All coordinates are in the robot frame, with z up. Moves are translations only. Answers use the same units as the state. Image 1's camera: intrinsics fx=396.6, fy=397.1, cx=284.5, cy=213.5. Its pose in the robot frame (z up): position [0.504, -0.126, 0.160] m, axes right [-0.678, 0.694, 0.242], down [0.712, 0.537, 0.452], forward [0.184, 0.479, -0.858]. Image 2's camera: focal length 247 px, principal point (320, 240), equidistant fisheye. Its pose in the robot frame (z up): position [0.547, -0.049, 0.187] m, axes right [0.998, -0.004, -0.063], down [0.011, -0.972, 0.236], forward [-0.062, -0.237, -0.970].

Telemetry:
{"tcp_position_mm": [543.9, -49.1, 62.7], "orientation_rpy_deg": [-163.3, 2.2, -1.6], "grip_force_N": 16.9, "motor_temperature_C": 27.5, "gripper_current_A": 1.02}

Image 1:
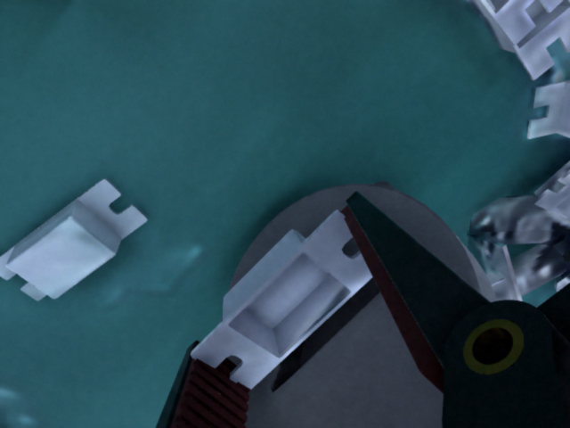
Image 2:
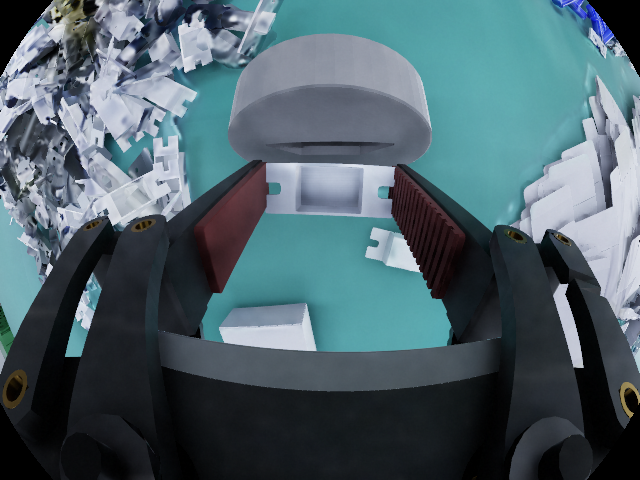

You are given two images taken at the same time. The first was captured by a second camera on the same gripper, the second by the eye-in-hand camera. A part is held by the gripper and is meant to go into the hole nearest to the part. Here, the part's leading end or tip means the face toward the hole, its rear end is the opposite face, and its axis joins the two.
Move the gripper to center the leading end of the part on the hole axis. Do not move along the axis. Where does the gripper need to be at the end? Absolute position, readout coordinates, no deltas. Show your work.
Now at [543.9, -49.1, 62.7]
Move by [-0.2, -0.5, -1.7]
x: 543.9 - 0.2 = 543.7
y: -49.1 - 0.5 = -49.6
z: 62.7 - 1.7 = 61.0
Final answer: [543.7, -49.6, 61.0]
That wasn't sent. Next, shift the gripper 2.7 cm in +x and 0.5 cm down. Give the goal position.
[570.9, -49.1, 57.7]
